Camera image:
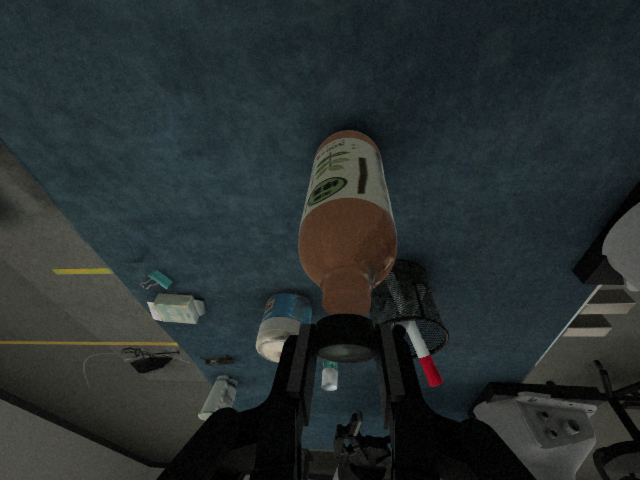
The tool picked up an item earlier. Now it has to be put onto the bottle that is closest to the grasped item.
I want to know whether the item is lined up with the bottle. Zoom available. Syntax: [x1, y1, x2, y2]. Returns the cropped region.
[310, 270, 410, 370]
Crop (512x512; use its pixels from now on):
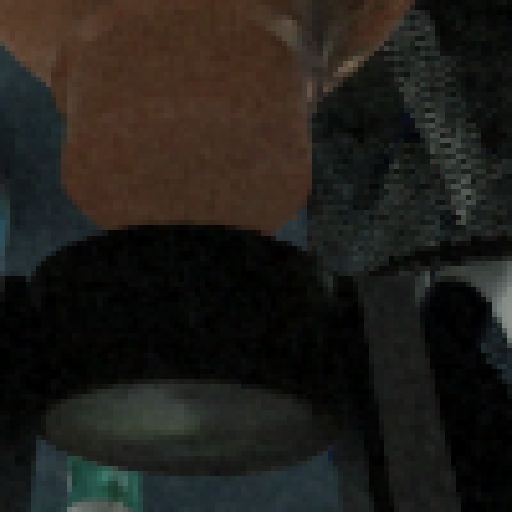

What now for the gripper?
Tilt the item's back end 9° towards the camera, pivoting on its leading end. Move the item 0.5 mm right and 2.9 mm towards the camera. Then slide it straight on.

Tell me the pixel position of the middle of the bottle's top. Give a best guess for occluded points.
[187, 179]

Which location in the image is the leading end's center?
[181, 283]

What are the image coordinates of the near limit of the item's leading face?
[181, 212]

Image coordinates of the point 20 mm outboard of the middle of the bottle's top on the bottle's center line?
[186, 358]

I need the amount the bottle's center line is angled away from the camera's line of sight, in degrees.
53°

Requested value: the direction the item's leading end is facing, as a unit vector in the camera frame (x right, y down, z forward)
[0.08, -0.75, 0.66]

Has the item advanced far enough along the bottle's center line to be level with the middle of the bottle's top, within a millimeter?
No

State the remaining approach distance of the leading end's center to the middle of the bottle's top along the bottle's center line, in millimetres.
10.3 mm

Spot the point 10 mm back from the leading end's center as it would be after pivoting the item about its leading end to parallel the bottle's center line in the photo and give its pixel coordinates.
[180, 377]

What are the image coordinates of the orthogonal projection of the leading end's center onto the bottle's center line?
[187, 266]

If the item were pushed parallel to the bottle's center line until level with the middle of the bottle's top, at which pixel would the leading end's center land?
[182, 196]

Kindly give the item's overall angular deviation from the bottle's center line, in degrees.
9°
